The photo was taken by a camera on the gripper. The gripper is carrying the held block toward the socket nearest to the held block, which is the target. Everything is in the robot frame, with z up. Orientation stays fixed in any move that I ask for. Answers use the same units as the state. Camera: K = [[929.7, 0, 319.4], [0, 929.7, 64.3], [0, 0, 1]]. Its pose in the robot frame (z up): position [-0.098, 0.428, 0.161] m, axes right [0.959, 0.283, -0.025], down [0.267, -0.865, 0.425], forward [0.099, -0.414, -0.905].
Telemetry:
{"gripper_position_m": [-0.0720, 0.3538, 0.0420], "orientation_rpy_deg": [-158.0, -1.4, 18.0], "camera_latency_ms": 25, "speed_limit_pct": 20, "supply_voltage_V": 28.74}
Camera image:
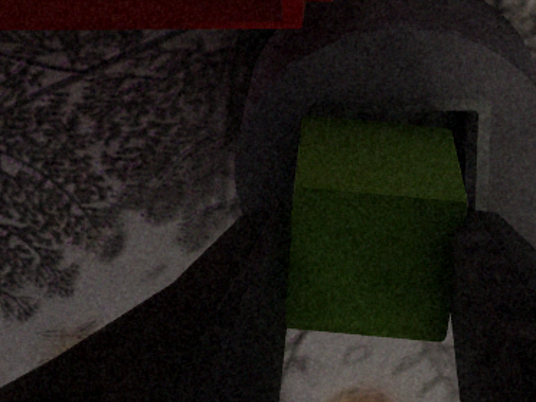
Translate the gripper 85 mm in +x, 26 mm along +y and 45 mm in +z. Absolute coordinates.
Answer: [0.0130, 0.3798, 0.0870]

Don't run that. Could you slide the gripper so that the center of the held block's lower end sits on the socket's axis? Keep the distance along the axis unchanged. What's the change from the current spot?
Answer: [0.0050, 0.0018, 0.0000]
